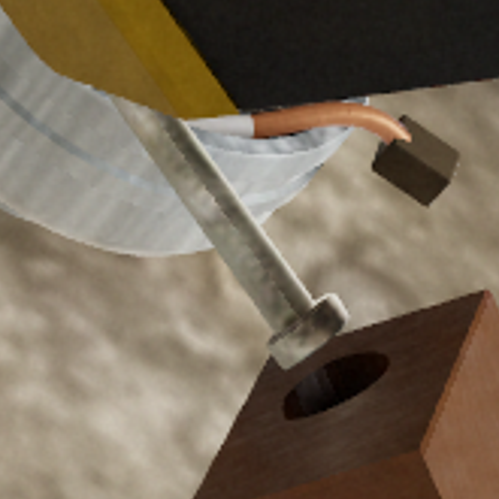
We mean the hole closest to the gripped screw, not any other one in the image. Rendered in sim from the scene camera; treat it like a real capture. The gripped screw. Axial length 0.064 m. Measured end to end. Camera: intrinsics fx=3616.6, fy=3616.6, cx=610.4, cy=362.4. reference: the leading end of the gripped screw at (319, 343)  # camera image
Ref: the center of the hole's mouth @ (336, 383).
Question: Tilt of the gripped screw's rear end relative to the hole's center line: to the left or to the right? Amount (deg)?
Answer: 12° left
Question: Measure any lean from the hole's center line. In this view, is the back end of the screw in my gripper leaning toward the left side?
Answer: Yes
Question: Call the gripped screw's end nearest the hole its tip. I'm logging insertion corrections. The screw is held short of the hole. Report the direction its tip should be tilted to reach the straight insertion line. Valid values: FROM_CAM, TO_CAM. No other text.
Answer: FROM_CAM
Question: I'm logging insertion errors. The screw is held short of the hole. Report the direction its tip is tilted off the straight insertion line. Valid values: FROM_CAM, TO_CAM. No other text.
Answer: TO_CAM
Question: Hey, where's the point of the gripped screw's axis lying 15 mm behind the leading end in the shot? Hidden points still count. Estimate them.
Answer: (222, 207)
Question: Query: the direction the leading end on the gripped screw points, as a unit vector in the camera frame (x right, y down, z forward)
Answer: [0.57, 0.81, 0.16]
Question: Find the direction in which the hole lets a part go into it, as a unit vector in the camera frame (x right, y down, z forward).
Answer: [0.36, 0.87, 0.34]
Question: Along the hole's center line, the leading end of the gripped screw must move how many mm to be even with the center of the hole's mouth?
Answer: 4 mm
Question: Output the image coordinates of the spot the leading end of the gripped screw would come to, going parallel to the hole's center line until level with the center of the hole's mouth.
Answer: (337, 382)
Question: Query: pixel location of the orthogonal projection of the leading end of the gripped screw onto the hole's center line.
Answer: (318, 343)
